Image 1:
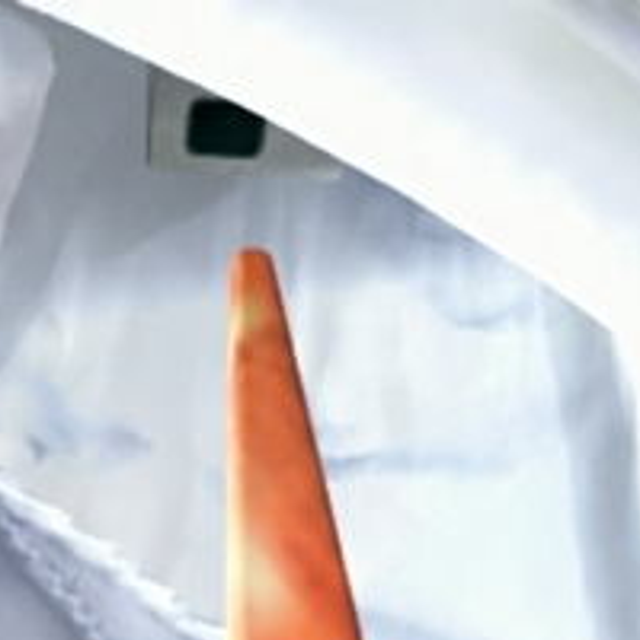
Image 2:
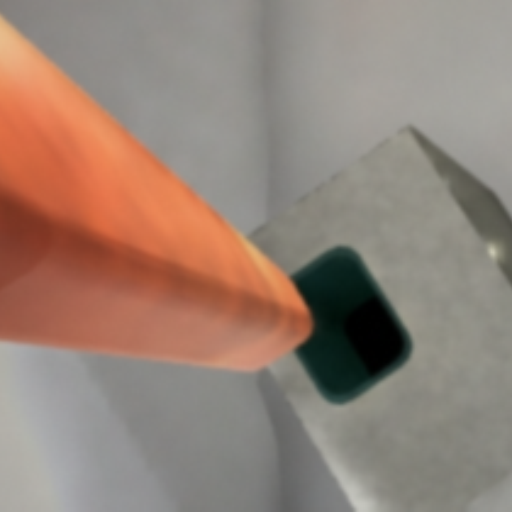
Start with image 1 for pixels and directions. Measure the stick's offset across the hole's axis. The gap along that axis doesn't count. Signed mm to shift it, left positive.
3.5 mm
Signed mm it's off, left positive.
-3.5 mm
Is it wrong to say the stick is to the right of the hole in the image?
No
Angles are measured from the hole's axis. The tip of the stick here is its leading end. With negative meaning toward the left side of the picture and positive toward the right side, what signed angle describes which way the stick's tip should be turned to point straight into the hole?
+3.1°
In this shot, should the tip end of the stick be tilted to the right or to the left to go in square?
It should be tilted to the right.
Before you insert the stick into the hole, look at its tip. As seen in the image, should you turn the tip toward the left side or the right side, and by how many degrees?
The right side, 3.1 degrees
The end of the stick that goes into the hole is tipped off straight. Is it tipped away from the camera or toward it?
away
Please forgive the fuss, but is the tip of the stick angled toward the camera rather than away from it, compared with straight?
No
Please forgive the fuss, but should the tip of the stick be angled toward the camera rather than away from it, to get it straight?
Yes
